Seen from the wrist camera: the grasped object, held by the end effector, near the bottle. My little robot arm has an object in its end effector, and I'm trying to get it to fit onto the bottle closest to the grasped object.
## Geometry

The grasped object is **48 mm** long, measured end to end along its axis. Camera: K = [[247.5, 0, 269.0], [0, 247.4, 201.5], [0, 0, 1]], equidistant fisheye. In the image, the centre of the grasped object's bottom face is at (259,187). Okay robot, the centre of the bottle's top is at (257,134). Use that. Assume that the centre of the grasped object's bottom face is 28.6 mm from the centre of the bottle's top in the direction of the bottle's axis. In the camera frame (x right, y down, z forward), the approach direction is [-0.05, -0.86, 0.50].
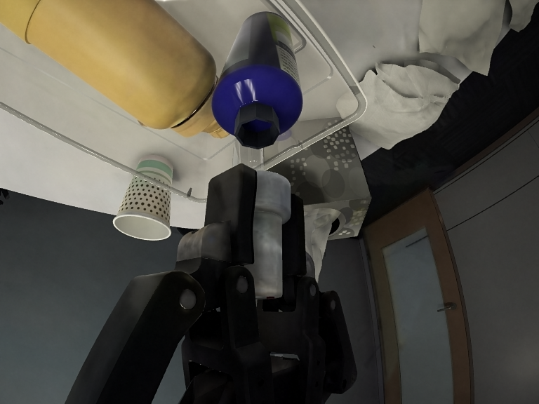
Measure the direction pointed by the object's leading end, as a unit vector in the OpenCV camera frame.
[-0.03, -0.90, 0.44]
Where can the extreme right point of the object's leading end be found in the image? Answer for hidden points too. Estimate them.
(290,187)
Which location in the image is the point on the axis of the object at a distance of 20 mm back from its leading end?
(259,229)
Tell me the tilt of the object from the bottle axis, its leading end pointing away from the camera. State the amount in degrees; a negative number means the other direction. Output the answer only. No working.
-4
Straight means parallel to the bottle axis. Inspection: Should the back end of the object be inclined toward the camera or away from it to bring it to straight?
The back end should be inclined 4° toward the camera.
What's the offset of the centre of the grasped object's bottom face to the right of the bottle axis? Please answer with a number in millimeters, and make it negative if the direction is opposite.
0.2
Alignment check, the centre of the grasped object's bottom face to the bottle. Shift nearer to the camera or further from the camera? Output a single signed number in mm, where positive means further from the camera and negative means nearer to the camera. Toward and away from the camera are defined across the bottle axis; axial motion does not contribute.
-5.0
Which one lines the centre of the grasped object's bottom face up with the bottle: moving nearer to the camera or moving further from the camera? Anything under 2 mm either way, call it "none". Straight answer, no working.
Nearer
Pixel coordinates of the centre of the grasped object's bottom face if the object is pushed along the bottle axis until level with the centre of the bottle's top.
(257,141)
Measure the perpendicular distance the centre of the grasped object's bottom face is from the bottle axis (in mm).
5.0
